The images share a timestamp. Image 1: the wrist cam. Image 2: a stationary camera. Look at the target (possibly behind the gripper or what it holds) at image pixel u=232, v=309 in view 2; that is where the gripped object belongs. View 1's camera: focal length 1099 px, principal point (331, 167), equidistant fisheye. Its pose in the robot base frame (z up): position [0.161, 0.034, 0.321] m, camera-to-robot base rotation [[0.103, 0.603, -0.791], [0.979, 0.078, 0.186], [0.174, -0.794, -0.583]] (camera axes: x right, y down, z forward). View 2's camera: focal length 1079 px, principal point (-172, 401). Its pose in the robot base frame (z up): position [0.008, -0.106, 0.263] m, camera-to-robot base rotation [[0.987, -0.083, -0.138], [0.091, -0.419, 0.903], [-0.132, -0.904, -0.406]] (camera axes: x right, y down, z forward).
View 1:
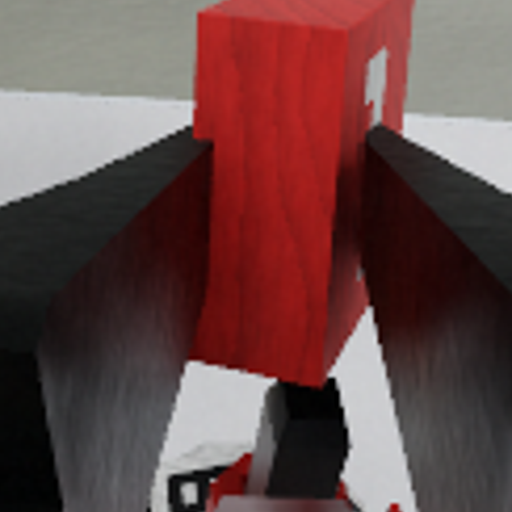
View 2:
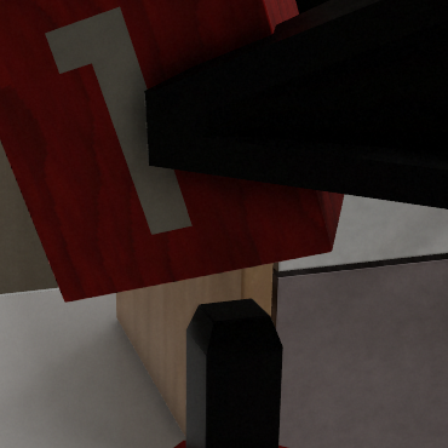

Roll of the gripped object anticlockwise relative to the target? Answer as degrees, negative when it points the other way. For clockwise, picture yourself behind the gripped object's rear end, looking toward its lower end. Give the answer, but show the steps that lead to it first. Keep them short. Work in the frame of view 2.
Across its lower end, its midline runs from (80, 274) to (339, 221)
Matched to the target, that would run from (76, 296) to (333, 199)
So it's rolled about 23° clockwise
So: -23
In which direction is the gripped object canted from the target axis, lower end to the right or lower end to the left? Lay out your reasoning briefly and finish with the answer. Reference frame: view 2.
Lower end at (200, 249)
30 mm back along its center line: (141, 69)
If it were straight, that would be at (202, 49)
The difference has a component of 60.3 px to the left
At about 7.32 px/mm, that's 60.3 / 7.32 = 8.2 mm
Its rear end leans asin(8.2 / 30) = 16° that way, so its lower end points to the right
So: Right
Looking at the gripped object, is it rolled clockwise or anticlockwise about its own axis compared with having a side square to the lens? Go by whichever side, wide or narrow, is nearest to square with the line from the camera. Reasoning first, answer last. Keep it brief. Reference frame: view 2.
Across its lower end, its midline runs from (80, 274) to (339, 221)
Square to the camera, that would run from (75, 292) to (336, 203)
So it's rolled about 18° clockwise
So: Clockwise
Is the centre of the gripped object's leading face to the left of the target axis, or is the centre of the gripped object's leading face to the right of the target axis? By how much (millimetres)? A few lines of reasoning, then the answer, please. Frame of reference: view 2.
Lower end at (200, 249), target at (232, 309)
Gap along the axis ≈ 11.9 mm
Pushed straight on, it lands at (200, 321)
Its miss has a component of 32.5 px to the left
Scale that way ≈ 6.61 px/mm
Offset = 32.5 / 6.61 = 4.9 mm
So: 4.9 mm left
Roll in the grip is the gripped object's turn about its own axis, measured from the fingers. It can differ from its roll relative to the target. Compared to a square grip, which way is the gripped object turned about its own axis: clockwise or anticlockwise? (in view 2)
Clockwise
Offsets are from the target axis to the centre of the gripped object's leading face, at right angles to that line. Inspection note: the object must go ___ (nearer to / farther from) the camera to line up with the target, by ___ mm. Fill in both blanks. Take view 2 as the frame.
Farther from, 5.2 mm
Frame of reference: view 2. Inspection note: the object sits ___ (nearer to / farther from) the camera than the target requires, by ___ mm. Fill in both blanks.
Nearer to, 5.2 mm
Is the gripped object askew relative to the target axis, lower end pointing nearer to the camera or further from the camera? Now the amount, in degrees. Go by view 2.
8 deg further
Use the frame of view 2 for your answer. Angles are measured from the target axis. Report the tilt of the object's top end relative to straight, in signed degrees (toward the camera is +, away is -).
+8°
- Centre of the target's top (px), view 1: (313, 396)
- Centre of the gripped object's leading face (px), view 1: (297, 313)
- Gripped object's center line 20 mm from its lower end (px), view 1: (305, 188)
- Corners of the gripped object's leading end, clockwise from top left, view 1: (278, 252), (389, 272), (320, 390), (186, 361)
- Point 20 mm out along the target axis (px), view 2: (235, 187)
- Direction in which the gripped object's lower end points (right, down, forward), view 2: [0.43, 0.81, 0.41]
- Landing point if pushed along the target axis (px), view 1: (285, 366)
